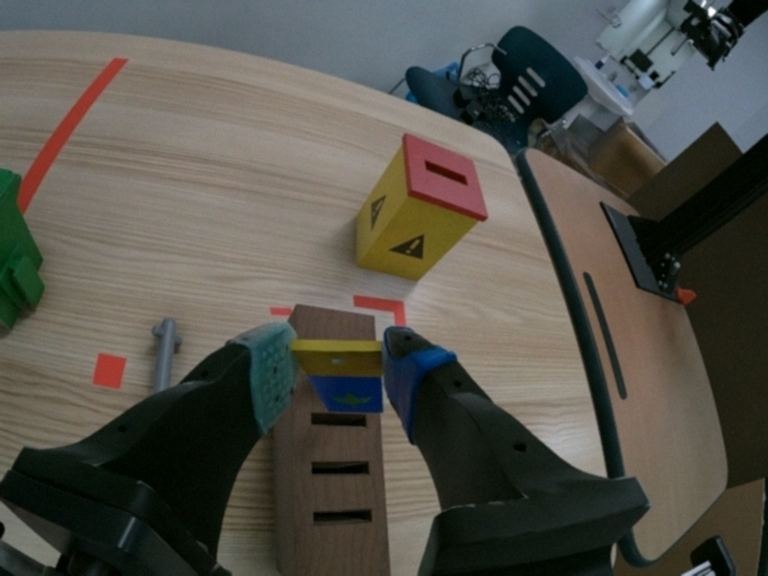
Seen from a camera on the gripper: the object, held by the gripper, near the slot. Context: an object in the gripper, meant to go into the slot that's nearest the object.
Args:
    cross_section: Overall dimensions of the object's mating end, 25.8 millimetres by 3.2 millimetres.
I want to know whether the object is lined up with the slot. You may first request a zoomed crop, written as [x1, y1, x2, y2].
[290, 226, 640, 576]
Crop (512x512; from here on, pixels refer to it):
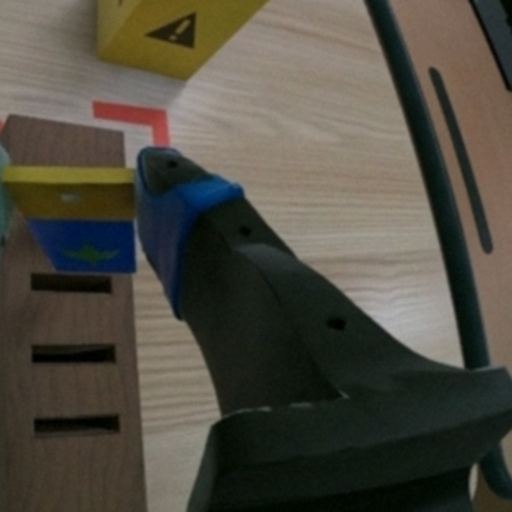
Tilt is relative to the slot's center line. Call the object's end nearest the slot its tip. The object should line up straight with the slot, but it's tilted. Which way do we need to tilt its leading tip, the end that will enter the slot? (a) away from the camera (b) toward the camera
b
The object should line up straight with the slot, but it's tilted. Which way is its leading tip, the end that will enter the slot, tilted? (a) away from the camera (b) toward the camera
a
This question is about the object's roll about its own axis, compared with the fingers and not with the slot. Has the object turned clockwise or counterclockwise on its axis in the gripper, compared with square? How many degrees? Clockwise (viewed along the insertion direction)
clockwise, 1.5°
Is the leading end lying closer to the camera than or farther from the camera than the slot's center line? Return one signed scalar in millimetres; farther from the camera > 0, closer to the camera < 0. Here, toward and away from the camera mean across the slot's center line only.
5.1
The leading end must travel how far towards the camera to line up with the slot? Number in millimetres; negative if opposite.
5.1
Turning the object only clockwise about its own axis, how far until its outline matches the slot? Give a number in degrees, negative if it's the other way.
-4.5
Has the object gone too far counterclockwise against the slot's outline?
No
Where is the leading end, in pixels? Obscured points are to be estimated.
(96, 268)
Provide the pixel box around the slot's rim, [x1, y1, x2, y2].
[29, 272, 111, 294]
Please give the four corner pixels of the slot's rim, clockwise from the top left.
(29, 272), (110, 276), (111, 294), (29, 291)
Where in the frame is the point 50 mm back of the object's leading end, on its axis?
(80, 218)
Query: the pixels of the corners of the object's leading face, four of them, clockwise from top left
(56, 262), (137, 264), (136, 273), (56, 271)
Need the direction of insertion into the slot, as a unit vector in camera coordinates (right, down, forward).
[-0.43, 0.47, 0.77]
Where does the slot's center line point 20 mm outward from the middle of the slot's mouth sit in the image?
(92, 273)
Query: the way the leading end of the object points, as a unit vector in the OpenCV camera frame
[0.01, 0.53, 0.85]
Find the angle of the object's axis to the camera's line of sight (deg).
14.3°
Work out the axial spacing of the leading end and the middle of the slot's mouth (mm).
12.9 mm
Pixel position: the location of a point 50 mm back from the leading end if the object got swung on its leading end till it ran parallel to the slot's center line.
(172, 226)
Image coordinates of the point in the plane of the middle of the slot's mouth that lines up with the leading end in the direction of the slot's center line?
(82, 275)
